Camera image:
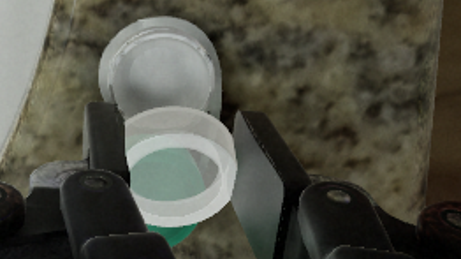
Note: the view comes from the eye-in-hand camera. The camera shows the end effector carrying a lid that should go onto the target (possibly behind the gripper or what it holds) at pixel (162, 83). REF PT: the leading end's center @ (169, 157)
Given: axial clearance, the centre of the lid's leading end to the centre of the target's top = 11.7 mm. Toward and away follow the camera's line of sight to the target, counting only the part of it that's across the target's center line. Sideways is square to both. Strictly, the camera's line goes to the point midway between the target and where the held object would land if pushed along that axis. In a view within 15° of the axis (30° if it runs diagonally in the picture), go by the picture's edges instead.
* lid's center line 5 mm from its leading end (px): (171, 171)
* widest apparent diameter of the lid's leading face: 132 px
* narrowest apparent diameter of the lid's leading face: 97 px
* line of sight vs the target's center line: 24°
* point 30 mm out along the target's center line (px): (182, 137)
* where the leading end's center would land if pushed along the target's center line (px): (162, 135)
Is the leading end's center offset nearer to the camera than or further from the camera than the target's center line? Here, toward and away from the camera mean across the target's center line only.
further
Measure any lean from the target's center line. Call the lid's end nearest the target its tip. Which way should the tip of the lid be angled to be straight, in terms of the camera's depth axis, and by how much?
Away from the camera, 13°
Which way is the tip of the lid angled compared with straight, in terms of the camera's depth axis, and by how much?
Toward the camera, 13°
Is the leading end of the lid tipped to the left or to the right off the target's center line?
right
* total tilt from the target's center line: 15°
